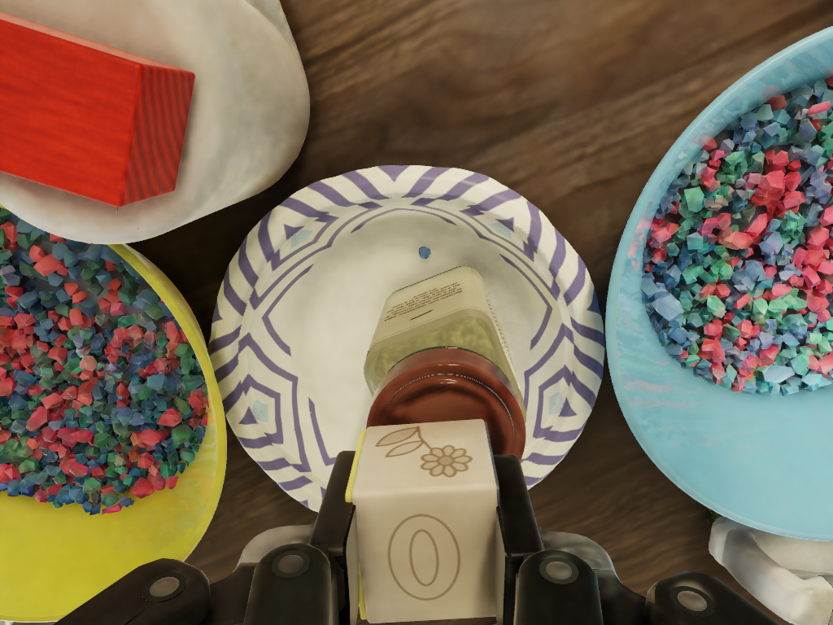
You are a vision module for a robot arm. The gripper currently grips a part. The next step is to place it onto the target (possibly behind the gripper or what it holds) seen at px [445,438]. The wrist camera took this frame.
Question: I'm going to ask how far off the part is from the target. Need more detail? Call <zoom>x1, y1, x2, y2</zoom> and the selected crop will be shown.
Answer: <zoom>270, 275, 620, 625</zoom>
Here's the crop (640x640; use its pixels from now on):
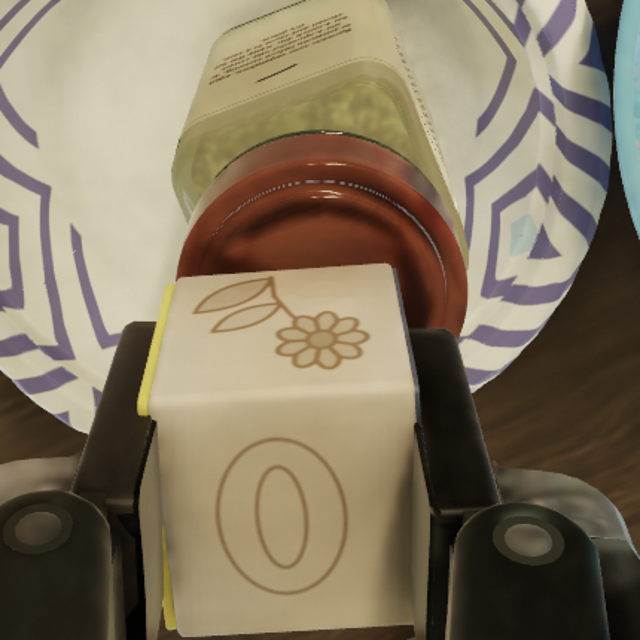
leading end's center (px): (289,372)
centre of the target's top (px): (320,298)
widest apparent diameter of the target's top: 295 px
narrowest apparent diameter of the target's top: 261 px
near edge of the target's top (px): (322,160)
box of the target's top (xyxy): [174, 161, 468, 424]
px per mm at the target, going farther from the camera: 6.0
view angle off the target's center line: 28.5 deg
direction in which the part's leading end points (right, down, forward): [0.02, -0.26, 0.97]
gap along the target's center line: 21 mm
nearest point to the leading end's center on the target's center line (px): (322,374)
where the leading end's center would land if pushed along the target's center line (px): (291,296)
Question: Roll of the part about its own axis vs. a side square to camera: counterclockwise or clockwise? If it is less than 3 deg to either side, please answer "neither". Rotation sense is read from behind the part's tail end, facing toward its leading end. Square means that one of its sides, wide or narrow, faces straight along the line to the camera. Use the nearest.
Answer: counterclockwise
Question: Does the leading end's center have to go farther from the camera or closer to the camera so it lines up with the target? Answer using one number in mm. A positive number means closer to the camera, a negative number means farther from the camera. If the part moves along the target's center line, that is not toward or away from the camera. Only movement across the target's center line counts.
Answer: 0
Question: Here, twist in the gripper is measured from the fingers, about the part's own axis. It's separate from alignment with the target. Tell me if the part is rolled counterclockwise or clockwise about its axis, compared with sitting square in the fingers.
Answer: counterclockwise
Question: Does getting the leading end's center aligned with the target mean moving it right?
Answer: yes
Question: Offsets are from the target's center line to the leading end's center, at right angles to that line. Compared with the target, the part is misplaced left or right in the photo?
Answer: Left
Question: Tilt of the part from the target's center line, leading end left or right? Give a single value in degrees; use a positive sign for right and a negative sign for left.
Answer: -0.7
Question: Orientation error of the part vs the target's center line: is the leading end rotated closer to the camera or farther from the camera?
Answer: farther
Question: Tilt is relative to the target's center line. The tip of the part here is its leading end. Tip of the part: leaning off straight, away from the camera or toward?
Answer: Away
